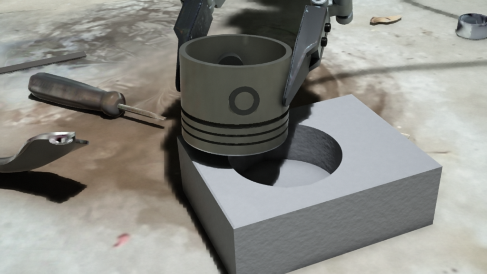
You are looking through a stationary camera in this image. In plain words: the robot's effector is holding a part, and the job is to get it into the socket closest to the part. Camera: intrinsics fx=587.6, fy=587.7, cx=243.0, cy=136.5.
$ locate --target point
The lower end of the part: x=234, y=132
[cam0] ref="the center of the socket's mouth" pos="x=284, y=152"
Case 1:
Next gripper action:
Tilt the part's upper end 3° left and 6° toward the camera, pivoting on its lower end. Move the part 28.2 mm right and 13.5 mm toward the camera. Then push it straight in.
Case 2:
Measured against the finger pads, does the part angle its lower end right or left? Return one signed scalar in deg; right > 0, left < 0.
0
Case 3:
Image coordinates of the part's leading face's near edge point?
x=233, y=156
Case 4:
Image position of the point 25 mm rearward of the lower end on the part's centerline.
x=235, y=92
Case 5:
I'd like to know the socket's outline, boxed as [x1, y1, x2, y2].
[227, 123, 342, 186]
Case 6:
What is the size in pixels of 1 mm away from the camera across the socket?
1.0
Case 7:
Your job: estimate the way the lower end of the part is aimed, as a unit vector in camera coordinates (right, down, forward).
[-0.02, 0.90, 0.43]
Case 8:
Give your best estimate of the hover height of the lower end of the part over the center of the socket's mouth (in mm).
5.9 mm
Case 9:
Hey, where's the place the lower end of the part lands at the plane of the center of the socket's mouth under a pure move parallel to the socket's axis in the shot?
x=235, y=141
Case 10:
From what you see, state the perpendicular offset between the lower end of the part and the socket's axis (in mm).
31.3 mm
